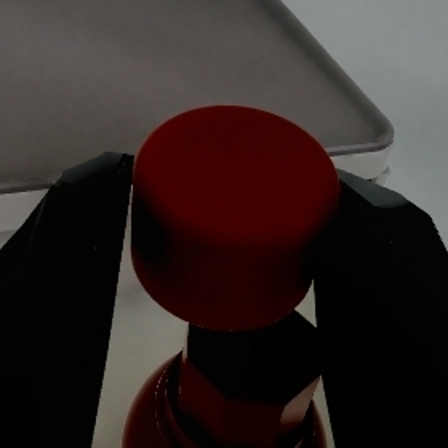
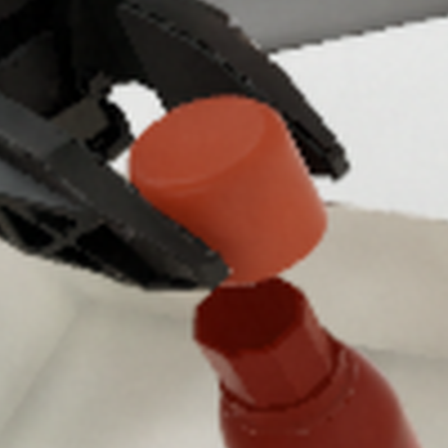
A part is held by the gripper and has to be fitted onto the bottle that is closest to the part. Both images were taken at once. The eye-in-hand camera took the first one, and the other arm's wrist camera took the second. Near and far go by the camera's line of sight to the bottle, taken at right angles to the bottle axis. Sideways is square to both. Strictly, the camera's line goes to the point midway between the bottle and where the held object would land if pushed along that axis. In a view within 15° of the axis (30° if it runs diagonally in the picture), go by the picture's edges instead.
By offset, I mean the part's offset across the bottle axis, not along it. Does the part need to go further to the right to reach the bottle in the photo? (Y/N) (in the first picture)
Y
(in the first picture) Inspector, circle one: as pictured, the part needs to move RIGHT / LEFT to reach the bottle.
Right
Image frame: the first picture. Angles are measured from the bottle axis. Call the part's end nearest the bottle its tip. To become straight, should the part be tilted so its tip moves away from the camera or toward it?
It should be tilted so its tip moves toward the camera.
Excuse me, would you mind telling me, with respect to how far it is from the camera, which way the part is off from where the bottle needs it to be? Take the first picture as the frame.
Too far from the camera
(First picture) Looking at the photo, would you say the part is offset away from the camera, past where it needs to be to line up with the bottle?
Yes
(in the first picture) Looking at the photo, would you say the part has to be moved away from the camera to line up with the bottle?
No
